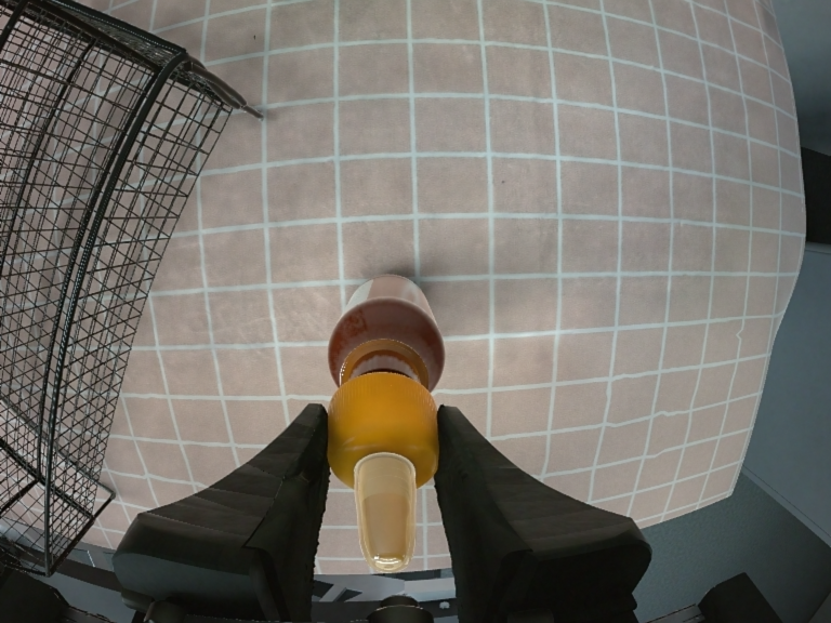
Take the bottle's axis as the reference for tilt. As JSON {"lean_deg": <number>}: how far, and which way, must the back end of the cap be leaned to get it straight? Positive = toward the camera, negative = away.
{"lean_deg": 16}
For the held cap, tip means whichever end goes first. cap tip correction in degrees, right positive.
2
